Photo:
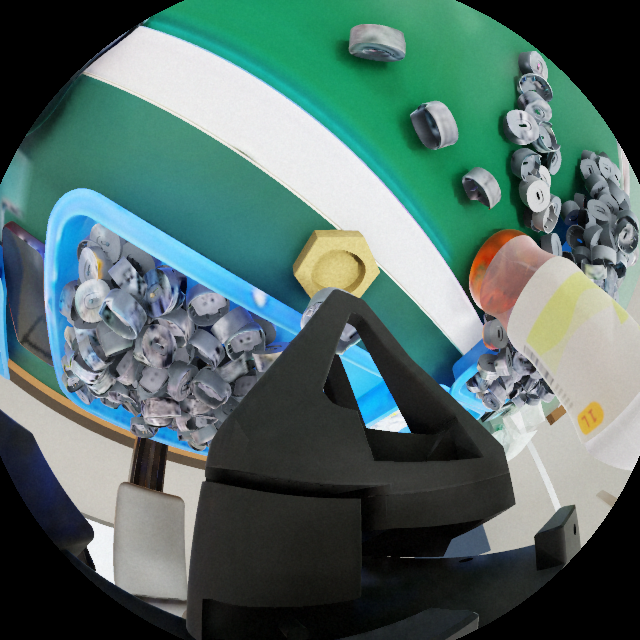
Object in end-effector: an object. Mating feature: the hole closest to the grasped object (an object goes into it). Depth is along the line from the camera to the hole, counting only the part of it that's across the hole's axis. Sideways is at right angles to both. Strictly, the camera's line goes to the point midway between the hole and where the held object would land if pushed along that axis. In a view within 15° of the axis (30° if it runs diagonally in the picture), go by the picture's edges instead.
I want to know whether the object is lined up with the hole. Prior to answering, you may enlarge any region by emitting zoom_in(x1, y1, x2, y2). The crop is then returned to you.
zoom_in(250, 220, 400, 370)
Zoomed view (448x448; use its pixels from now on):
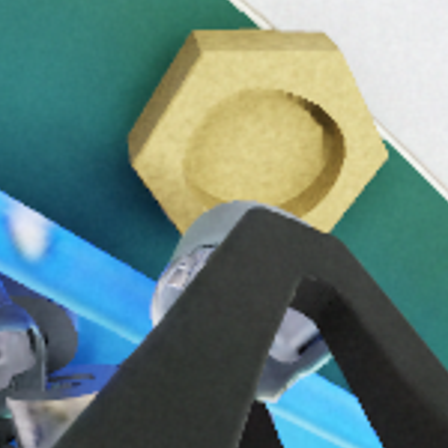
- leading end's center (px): [262, 280]
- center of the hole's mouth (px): [265, 160]
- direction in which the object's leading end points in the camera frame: [0.24, -0.54, 0.81]
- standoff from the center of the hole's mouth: 38 mm
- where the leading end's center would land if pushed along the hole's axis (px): [219, 160]
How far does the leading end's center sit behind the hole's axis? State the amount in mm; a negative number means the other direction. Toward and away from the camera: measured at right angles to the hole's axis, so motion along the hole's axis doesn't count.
-4
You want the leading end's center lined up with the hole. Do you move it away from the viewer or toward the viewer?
away
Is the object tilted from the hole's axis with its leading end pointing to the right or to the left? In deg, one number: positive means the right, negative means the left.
+18.8
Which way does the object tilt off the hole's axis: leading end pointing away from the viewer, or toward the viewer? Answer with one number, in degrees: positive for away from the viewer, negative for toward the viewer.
+14.3
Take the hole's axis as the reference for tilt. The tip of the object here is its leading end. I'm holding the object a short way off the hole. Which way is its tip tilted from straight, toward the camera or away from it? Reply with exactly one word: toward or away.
away
